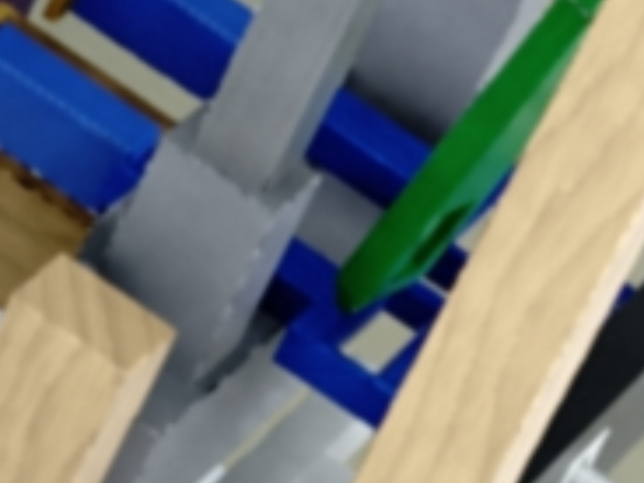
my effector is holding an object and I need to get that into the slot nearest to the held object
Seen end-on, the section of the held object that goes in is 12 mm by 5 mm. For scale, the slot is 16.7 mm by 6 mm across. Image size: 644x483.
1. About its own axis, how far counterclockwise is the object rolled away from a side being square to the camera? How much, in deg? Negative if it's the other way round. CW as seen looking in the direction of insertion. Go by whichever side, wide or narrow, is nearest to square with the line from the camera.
-16.3
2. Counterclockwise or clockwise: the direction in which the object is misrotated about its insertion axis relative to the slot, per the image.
clockwise
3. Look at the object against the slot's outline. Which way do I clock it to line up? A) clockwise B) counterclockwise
B
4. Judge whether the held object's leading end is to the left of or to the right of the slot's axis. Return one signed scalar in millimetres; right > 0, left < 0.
-4
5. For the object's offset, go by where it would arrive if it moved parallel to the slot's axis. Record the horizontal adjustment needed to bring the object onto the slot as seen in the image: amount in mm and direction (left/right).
4 mm right
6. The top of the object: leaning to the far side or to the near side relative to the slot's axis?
Near side
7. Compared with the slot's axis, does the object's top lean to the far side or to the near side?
Near side
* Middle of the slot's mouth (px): (387, 323)
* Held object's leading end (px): (360, 299)
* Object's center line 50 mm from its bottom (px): (582, 22)
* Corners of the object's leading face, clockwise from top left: (326, 301), (377, 277), (394, 296), (344, 321)
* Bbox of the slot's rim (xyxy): [328, 275, 445, 372]
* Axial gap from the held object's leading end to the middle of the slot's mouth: 2 mm
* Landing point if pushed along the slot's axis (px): (355, 308)
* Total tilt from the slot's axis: 9.2°
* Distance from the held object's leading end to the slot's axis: 4 mm
